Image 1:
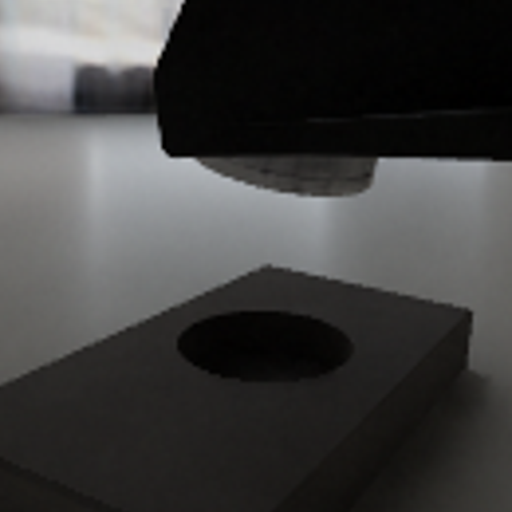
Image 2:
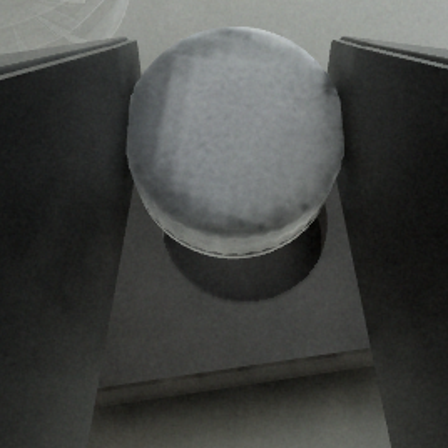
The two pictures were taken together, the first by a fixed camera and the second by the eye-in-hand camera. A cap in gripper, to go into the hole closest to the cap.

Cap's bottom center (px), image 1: [281, 162]
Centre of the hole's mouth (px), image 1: [266, 342]
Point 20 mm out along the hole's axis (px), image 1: [270, 228]
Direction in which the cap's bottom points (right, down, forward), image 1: [-0.20, 0.91, 0.37]
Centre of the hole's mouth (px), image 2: [245, 217]
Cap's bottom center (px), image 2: [234, 155]
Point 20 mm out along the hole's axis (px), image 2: [250, 168]
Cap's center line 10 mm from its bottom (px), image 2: [235, 133]
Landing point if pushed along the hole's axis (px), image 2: [229, 237]
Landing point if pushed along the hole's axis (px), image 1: [273, 353]
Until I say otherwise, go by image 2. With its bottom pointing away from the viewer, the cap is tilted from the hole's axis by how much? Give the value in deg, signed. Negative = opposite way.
11
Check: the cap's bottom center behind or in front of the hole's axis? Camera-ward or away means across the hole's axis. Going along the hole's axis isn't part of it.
In front
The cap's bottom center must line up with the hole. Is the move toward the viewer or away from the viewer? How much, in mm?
3.9 mm away
